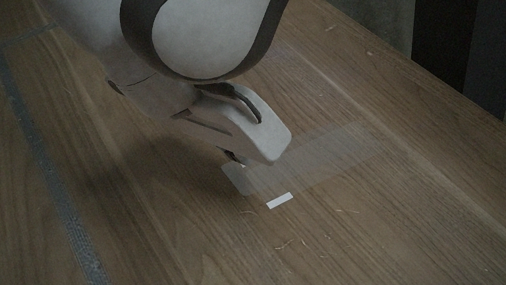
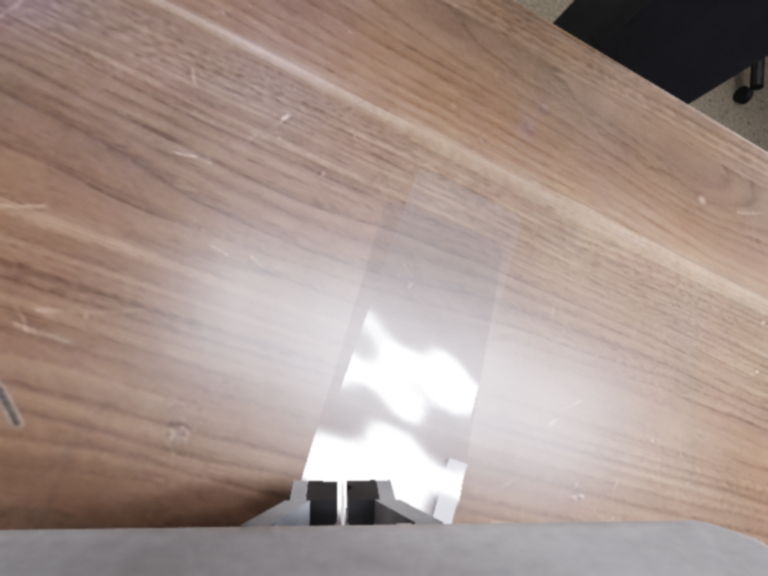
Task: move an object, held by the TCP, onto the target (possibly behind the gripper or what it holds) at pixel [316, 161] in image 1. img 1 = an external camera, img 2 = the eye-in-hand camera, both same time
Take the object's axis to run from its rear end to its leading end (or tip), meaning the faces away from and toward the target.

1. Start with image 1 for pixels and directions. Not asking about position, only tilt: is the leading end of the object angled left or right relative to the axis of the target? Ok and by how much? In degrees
3° left
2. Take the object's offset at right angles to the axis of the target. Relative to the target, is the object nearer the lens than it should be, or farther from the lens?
Nearer
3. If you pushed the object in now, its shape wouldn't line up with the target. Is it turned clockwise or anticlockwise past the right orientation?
It's turned anticlockwise past it.
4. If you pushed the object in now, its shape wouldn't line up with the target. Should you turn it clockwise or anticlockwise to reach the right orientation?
Turn it clockwise.
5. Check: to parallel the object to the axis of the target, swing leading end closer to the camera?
No
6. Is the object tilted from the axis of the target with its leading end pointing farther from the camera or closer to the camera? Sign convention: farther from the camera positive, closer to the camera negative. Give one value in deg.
-7
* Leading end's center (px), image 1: (292, 156)
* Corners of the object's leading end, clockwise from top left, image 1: (219, 166), (333, 121), (364, 147), (243, 197)
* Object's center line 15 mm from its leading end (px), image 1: (291, 146)
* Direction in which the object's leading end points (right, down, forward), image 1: [0.08, 0.79, 0.60]
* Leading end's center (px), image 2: (409, 376)
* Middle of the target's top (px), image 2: (432, 334)
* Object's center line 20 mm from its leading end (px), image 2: (428, 366)
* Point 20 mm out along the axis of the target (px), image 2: (454, 327)
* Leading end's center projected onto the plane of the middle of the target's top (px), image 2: (397, 378)
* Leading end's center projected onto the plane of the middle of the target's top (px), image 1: (293, 165)
